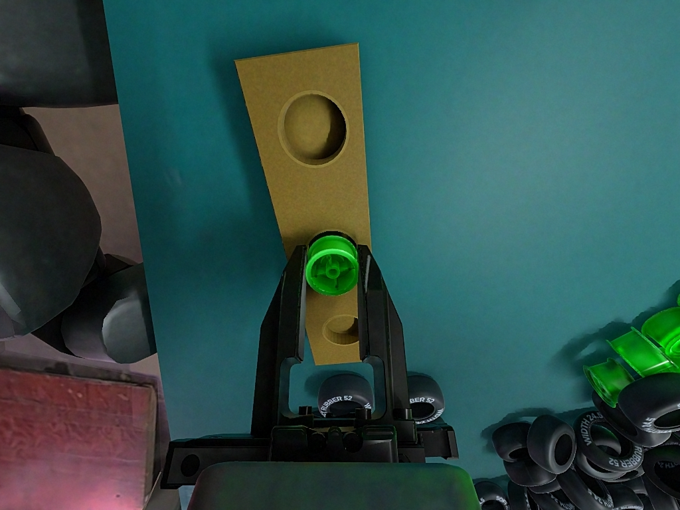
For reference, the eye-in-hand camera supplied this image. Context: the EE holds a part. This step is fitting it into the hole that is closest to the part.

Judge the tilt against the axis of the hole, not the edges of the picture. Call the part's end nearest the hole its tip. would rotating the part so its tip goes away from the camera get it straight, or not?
no
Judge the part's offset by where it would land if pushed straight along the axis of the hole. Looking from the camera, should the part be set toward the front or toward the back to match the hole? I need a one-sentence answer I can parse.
It should be set toward the front.
